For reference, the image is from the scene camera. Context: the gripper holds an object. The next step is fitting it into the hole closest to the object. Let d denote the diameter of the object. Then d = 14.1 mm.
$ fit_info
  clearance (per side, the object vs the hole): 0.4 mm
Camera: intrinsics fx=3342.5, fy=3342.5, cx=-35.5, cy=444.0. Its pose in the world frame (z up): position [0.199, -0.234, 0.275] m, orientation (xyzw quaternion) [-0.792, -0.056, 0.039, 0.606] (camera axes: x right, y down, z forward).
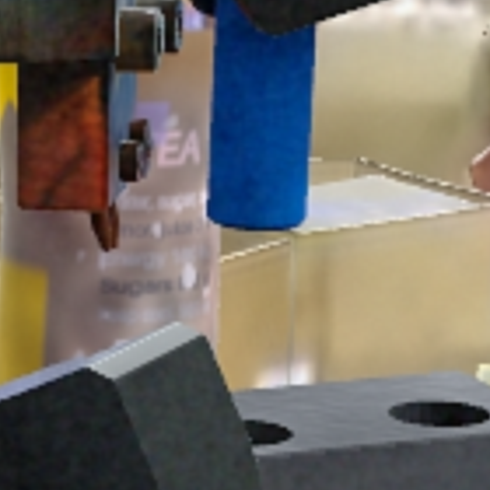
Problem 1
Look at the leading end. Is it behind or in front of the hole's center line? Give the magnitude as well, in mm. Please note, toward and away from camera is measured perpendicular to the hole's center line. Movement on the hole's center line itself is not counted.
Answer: 8.5 mm behind

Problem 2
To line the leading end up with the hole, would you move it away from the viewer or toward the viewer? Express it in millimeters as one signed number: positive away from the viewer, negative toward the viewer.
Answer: -8.5

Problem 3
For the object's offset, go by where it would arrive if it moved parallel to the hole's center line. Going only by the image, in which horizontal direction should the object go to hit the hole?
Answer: Leftward

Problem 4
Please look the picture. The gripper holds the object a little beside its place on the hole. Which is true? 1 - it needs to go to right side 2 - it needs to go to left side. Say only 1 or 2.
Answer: 2

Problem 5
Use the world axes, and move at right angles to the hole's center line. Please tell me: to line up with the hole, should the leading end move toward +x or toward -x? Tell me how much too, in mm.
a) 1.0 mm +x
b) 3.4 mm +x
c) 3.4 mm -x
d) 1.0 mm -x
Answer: d

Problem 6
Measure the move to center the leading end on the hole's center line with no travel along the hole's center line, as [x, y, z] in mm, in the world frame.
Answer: [-1.0, -8.5, 0.0]

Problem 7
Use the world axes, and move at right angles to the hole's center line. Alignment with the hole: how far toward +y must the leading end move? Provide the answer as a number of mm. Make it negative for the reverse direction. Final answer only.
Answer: -8.5

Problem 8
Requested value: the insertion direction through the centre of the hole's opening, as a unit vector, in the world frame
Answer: [0.00, 0.00, -1.00]

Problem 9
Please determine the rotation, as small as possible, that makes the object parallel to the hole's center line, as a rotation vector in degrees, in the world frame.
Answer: [0, -1, 0]
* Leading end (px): (255, 222)
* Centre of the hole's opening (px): (239, 432)
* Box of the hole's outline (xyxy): [186, 419, 292, 446]
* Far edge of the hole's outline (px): (240, 419)
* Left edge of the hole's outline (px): (186, 431)
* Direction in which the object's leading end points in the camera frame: [-0.03, 0.96, 0.26]
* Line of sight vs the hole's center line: 75.1°
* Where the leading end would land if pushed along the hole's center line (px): (250, 417)
